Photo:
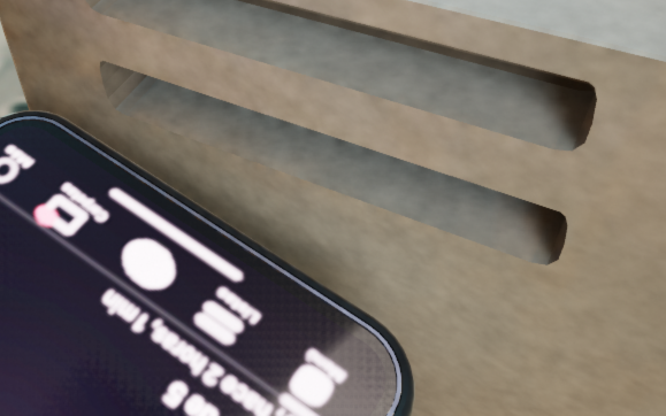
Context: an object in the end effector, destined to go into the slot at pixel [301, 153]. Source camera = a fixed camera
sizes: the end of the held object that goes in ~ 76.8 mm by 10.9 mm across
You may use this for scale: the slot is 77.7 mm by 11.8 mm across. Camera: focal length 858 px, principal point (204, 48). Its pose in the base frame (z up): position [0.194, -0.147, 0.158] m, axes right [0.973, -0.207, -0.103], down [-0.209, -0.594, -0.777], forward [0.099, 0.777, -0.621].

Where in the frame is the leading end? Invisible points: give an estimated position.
(210, 223)
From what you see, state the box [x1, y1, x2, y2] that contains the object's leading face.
[52, 107, 406, 356]
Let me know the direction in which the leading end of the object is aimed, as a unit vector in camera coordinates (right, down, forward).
[0.61, -0.58, 0.54]
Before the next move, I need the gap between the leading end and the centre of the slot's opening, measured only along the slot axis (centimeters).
1.46 cm
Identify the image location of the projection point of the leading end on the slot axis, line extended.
(255, 219)
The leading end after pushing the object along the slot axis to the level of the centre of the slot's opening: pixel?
(256, 160)
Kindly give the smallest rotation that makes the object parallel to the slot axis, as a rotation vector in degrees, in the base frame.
[-2, 2, 6]
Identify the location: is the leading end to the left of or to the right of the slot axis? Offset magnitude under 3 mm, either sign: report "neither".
left
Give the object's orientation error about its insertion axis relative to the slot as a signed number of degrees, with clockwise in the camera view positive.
10°
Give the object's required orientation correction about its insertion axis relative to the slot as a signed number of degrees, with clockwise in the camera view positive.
-10°
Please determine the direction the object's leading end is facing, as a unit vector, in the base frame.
[0.77, 0.64, 0.05]
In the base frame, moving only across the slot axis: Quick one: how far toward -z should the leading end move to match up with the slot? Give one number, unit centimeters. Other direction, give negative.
-0.54
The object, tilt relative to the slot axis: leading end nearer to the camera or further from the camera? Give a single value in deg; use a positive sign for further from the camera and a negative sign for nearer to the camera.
-5
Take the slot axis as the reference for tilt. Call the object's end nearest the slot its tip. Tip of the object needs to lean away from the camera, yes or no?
Yes
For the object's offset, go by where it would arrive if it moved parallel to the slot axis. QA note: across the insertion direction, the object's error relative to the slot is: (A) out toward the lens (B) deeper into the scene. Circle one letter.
B
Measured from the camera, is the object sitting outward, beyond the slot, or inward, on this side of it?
Outward
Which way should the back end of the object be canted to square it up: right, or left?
It should be canted right.
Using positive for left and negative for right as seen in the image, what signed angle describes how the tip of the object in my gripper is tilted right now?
-4°
